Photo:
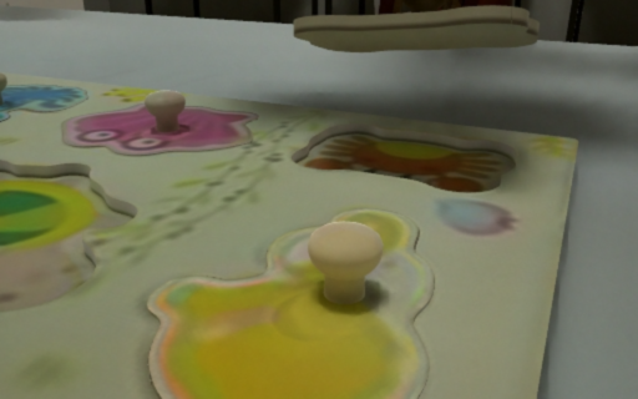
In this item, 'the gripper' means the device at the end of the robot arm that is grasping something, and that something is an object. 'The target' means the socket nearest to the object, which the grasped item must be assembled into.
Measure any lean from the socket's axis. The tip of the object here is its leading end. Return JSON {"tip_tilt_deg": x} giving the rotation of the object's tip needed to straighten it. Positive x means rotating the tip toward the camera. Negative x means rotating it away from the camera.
{"tip_tilt_deg": -15.9}

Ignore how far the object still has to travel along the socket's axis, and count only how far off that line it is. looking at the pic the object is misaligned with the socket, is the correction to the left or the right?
to the left

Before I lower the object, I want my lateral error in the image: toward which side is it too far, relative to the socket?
The right.

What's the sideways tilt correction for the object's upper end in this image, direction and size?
Right, 1.8°

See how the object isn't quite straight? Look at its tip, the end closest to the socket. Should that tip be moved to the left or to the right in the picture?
Left
